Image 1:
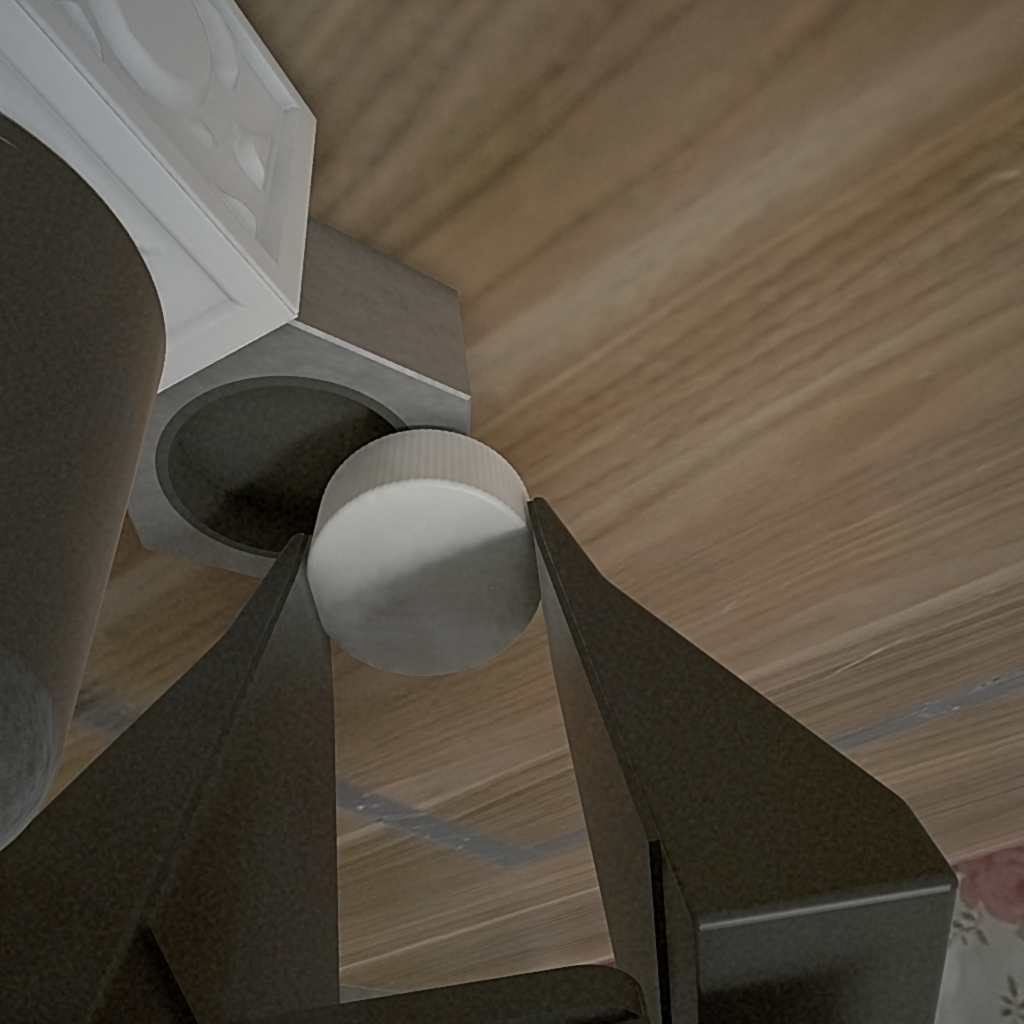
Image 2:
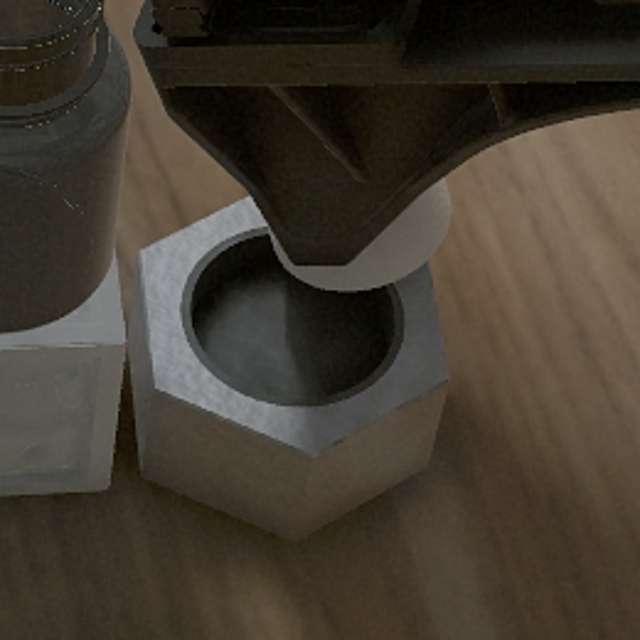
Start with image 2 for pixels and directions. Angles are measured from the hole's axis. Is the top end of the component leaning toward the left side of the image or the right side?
Left side
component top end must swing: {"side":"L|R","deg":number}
{"side":"R","deg":19}
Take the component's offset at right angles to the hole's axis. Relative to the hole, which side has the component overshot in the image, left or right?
Right
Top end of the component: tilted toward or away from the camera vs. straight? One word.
away
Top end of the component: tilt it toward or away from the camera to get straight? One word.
toward
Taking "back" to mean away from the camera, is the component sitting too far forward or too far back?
too far back
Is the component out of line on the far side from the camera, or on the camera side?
On the far side from the camera, 20 mm.
